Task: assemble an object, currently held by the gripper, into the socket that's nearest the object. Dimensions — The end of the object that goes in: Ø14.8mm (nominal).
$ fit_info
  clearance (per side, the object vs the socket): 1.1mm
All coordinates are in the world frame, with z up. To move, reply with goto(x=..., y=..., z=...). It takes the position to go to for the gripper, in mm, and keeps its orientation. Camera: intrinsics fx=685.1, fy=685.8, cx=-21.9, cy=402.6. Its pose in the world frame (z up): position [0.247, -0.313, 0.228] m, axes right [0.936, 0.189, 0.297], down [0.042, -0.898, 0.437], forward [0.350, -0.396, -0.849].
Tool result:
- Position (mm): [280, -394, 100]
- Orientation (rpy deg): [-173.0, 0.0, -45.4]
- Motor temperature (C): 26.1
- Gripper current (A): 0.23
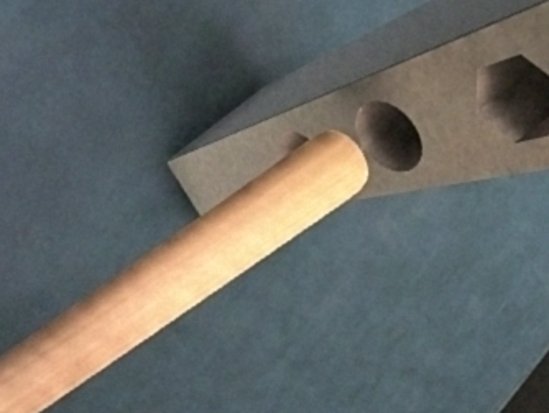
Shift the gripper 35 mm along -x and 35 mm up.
goto(x=245, y=-394, z=135)
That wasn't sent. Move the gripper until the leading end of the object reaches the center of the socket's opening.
goto(x=290, y=-389, z=99)
